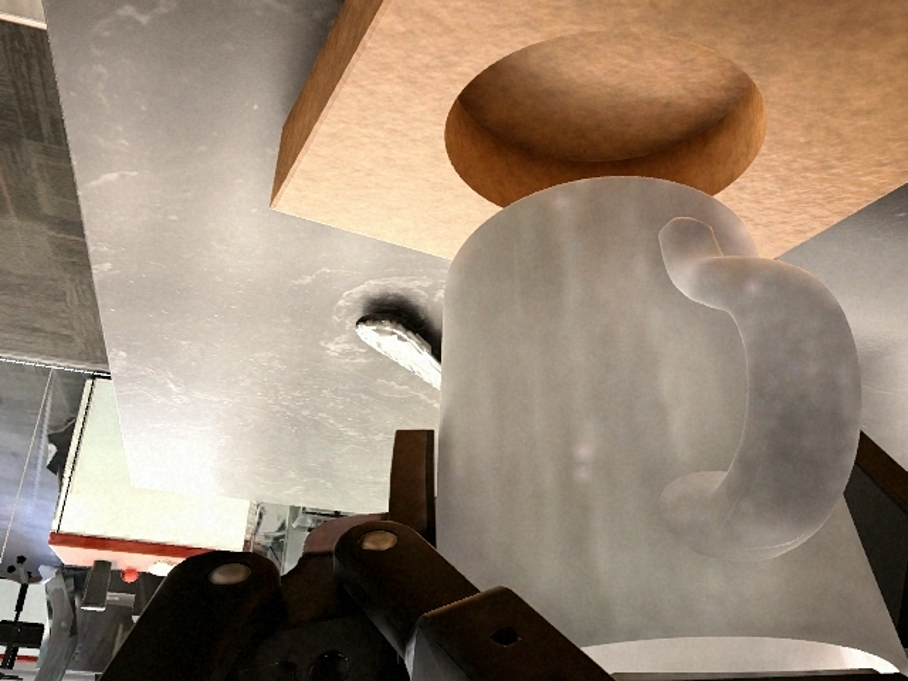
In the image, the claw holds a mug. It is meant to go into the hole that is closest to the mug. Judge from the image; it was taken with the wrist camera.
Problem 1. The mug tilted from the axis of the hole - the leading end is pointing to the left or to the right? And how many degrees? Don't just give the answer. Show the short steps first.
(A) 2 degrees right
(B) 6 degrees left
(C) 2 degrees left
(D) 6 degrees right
Leading end at [597, 283]
50 mm back along its center line: [629, 502]
If it were straight, that would be at [600, 521]
The difference has a component of 28.6 px to the right
At about 5.61 px/mm, that's 28.6 / 5.61 = 5.1 mm
Its back end leans asin(5.1 / 50) = 6° that way, so its leading end points to the left
Answer: B
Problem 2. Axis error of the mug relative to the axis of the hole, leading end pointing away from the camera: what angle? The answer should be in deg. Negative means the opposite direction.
11
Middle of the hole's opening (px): [601, 143]
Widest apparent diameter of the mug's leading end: 311 px
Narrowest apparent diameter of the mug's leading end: 193 px
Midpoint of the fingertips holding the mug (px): [612, 458]
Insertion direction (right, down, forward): [0.06, -0.91, 0.40]
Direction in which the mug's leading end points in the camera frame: [-0.02, -0.81, 0.59]
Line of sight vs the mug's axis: 51 degrees
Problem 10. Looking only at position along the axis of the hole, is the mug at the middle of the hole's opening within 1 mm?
No
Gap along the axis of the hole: 35.6 mm
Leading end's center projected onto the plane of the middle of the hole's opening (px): [596, 142]
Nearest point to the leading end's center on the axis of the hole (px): [602, 284]
